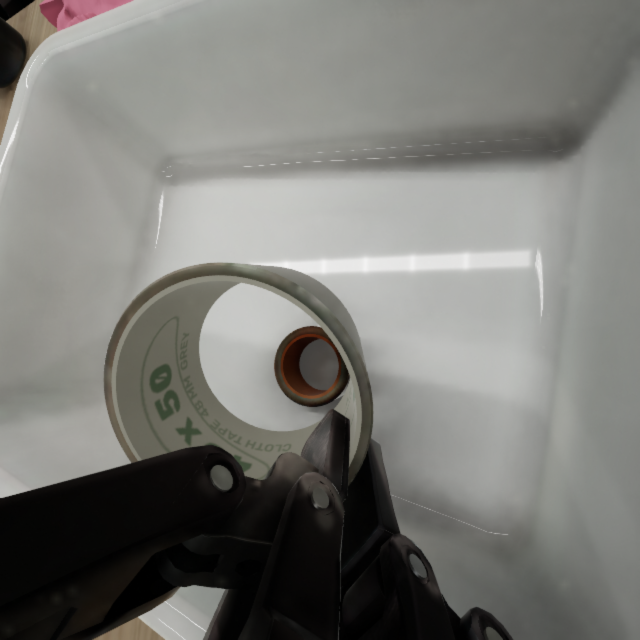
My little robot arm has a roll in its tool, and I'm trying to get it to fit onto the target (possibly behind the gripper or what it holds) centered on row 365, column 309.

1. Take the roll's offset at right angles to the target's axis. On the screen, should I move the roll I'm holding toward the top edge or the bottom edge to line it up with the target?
bottom
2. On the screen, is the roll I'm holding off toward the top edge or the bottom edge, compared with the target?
top
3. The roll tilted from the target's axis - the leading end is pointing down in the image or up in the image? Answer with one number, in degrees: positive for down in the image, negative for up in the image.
-18.8
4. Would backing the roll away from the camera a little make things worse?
Yes
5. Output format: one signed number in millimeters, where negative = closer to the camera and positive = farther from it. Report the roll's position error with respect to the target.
5.7
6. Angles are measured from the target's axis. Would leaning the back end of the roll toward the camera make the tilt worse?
Yes
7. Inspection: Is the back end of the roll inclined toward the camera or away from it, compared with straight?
The back end is inclined 13.0° toward the camera.
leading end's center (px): (273, 358)
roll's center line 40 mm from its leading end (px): (241, 397)
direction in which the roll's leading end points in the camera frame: [0.09, -0.18, 0.98]
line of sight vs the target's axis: 22.2°
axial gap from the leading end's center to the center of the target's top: 31.5 mm
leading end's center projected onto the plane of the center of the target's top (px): (300, 357)
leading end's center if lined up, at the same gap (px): (284, 368)
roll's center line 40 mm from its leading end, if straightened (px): (214, 360)
